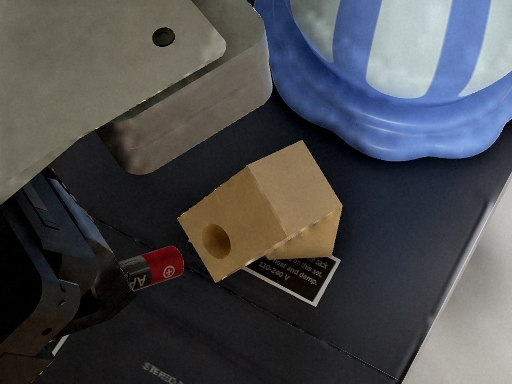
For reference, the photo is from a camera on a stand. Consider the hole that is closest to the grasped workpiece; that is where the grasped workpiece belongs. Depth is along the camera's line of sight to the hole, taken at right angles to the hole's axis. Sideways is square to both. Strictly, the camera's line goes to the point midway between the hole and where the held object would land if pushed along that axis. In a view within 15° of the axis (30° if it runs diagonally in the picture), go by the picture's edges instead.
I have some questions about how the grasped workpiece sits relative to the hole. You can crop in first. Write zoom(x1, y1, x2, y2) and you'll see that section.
zoom(90, 150, 260, 320)
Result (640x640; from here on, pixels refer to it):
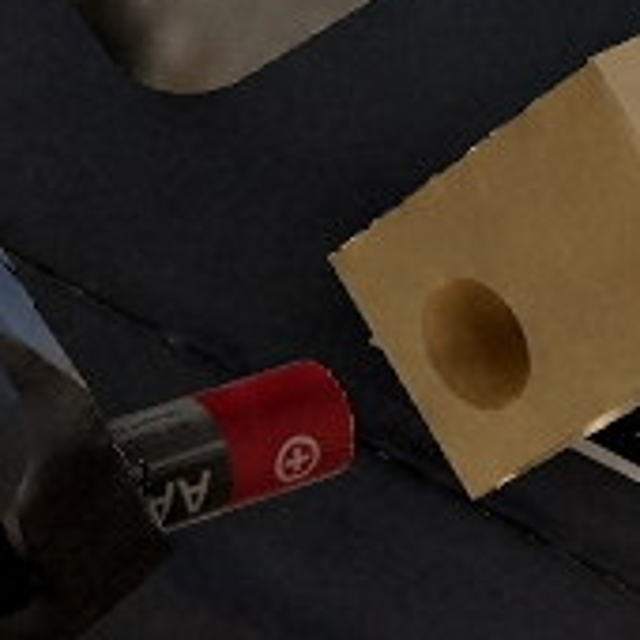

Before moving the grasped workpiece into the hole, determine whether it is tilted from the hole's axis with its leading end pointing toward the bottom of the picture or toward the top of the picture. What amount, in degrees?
8° down

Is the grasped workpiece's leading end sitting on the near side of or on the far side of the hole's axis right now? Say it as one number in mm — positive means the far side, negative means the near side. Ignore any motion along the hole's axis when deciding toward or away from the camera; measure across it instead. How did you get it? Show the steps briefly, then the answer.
Leading end at [335, 411], hole at [475, 344]
Gap along the axis ≈ 18.6 mm
Pushed straight in, it lands at [476, 338]
Its miss has a component of 3.6 px to the near side
Scale that way ≈ 7.56 px/mm
Offset = 3.6 / 7.56 = 0.5 mm
=> -0.5

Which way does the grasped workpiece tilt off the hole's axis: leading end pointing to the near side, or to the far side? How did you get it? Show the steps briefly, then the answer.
Leading end at [335, 411]
10 mm back along its center line: [237, 443]
If it were straight, that would be at [255, 453]
The difference has a component of 14.1 px to the far side
At about 7.49 px/mm, that's 14.1 / 7.49 = 1.9 mm
Its rear end leans asin(1.9 / 10) = 11° that way, so its leading end points to the near side
=> near side
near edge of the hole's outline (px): [518, 321]
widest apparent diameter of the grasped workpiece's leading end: 114 px
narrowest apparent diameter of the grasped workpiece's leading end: 56 px
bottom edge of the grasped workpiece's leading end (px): [355, 465]
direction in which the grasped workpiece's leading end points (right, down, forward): [0.79, -0.24, 0.56]
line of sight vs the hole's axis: 47°
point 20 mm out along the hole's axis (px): [324, 423]
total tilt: 14°
